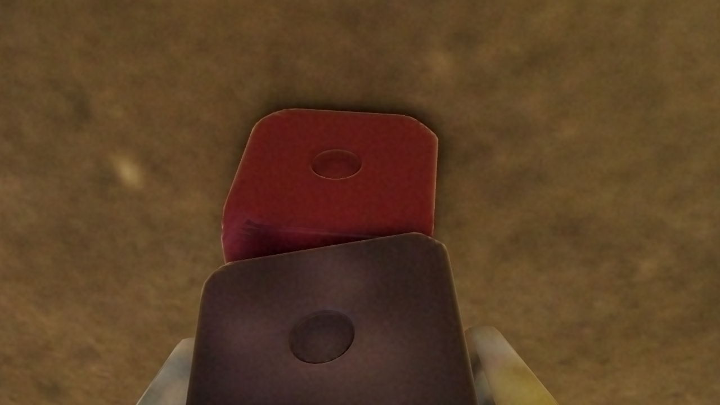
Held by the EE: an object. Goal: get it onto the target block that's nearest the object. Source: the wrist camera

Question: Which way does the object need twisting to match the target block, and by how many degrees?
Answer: Clockwise, 9.9°

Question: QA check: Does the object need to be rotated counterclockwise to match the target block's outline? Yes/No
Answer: No
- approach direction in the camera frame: [0.11, -0.65, 0.76]
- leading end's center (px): (342, 318)

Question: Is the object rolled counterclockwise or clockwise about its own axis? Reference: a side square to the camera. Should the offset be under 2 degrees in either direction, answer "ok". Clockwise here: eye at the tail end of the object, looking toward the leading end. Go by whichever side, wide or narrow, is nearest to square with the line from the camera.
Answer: counterclockwise
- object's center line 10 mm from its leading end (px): (344, 369)
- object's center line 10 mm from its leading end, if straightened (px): (333, 369)
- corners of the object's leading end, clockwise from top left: (203, 259), (439, 221), (460, 368), (263, 398)
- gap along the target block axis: 3.0 mm

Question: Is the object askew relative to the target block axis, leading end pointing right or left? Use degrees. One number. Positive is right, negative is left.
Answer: -9.1

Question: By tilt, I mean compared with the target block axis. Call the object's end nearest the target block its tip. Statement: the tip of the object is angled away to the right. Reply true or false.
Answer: false
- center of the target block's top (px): (324, 304)

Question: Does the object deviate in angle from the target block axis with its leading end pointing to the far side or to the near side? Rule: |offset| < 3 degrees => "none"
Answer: none

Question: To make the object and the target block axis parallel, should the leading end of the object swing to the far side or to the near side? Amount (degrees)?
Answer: 1.4 degrees to the near side

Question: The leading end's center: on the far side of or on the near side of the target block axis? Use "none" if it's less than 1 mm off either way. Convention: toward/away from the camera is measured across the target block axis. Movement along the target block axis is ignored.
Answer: none

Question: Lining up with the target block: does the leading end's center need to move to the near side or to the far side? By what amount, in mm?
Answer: 0.7 mm to the far side
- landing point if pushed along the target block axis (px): (344, 304)
